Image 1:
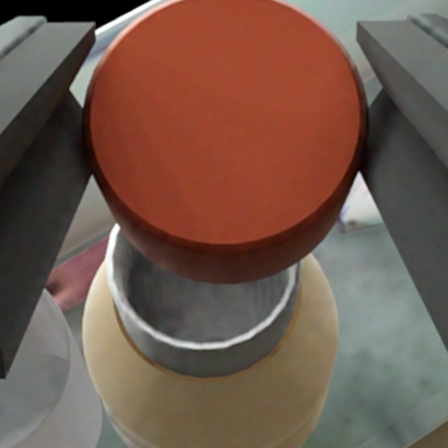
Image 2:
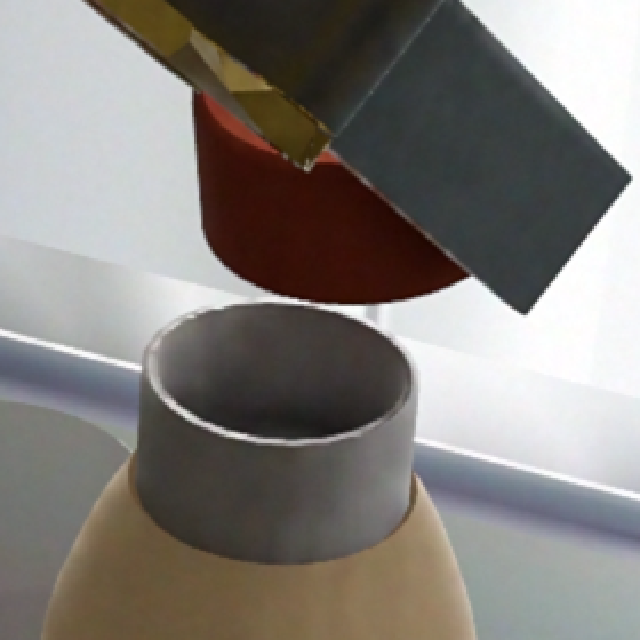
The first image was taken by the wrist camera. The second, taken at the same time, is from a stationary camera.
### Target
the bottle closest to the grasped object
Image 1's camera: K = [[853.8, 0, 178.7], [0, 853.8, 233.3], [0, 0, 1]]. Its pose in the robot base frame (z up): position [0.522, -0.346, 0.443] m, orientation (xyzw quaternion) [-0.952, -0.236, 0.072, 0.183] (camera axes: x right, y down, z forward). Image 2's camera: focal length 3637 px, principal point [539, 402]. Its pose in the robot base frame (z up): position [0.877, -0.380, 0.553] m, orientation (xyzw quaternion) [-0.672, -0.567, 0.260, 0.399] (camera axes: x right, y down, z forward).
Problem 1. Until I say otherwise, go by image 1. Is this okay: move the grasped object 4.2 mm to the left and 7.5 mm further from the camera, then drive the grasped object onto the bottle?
No. That move goes the wrong way. Tilt the grasped object's tail end 8 deg further from the camera, pivoting on its bottom. Move the grasped object 4.2 mm to the left and 7.5 mm nearer to the camera. Then push it straight on.
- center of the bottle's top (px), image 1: [203, 258]
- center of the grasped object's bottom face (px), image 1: [225, 161]
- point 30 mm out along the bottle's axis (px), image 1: [199, 186]
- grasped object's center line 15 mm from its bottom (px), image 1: [224, 126]
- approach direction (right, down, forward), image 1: [0.05, 0.38, 0.92]
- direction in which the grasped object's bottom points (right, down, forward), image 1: [0.06, 0.25, 0.97]
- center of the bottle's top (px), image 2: [281, 370]
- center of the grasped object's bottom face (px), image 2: [360, 211]
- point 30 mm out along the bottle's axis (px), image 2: [296, 168]
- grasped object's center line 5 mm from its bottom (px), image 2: [358, 179]
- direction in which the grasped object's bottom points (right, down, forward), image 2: [0.01, 0.79, 0.62]
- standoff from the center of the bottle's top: 23.4 mm
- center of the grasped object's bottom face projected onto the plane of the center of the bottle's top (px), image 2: [346, 367]
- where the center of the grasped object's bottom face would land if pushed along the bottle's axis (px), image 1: [225, 219]
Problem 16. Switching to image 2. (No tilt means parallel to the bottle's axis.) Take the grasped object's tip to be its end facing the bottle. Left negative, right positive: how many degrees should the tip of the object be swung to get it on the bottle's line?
-7°
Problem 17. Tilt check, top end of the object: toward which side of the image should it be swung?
Right
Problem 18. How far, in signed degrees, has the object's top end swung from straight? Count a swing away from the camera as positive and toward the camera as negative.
-5°
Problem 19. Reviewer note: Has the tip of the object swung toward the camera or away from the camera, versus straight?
The tip has swung 5° away from the camera.
